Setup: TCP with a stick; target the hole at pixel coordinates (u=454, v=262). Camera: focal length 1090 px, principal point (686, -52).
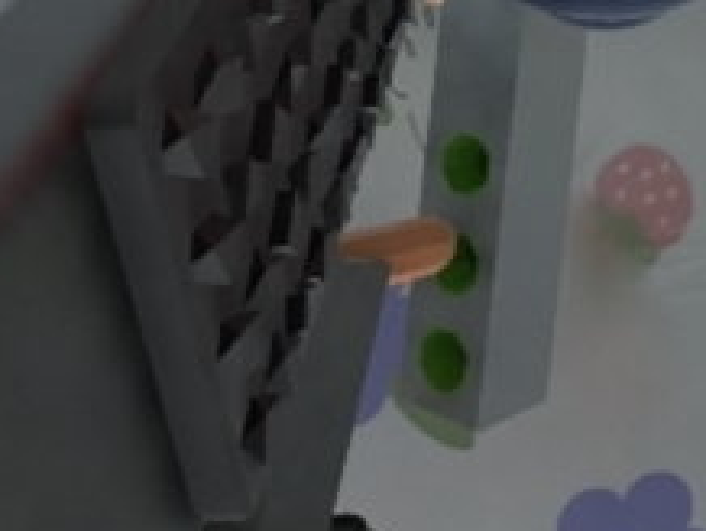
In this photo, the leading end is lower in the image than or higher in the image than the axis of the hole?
Higher
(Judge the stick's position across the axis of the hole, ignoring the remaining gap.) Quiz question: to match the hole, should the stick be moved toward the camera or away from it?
Away from it
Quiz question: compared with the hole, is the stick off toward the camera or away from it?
Toward it
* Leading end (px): (444, 241)
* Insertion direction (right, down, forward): [0.52, 0.06, 0.85]
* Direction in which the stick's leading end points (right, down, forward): [0.52, 0.06, 0.85]
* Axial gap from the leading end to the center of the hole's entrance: 13.9 mm
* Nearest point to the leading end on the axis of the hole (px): (425, 270)
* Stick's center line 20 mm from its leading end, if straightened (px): (399, 252)
